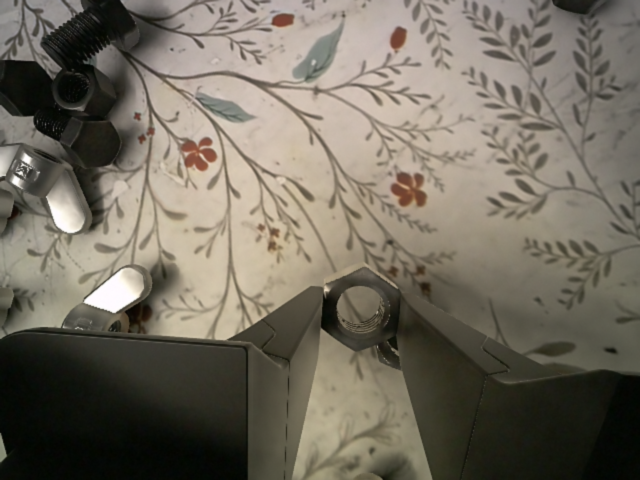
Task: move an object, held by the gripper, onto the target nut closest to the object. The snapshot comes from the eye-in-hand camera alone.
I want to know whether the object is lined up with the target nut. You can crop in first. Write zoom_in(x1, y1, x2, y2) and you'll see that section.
zoom_in(220, 150, 510, 440)
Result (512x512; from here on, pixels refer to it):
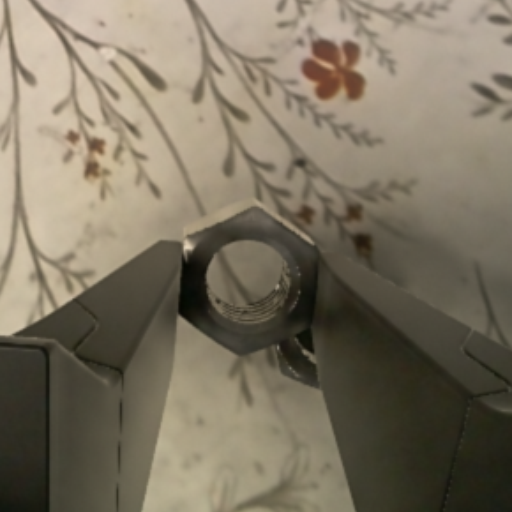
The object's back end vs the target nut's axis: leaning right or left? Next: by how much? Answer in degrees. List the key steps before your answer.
Leading end at (242, 264)
10 mm back along its center line: (247, 280)
If it were straight, that would be at (241, 269)
The difference has a component of 6.1 px right
At about 5.92 px/mm, that's 6.1 / 5.92 = 1.0 mm
Its back end leans asin(1.0 / 10) = 6° that way, so its leading end points left
So: 6 degrees right
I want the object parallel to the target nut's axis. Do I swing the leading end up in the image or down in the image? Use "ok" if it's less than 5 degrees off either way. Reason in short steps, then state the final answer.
Leading end at (242, 264)
10 mm back along its center line: (247, 280)
If it were straight, that would be at (241, 269)
The difference has a component of 11.8 px down in the image
At about 5.96 px/mm, that's 11.8 / 5.96 = 2.0 mm
Its back end leans asin(2.0 / 10) = 12° that way, so its leading end points up in the image
So: down
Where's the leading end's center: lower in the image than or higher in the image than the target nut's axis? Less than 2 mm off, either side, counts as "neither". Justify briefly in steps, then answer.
Leading end at (242, 264), target nut at (331, 331)
Gap along the axis ≈ 10.1 mm
Pushed straight on, it lands at (244, 261)
Its miss has a component of 69.2 px up in the image
Scale that way ≈ 5.11 px/mm
Offset = 69.2 / 5.11 = 13.5 mm
So: higher
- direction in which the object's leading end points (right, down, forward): [0.02, -0.10, 0.99]
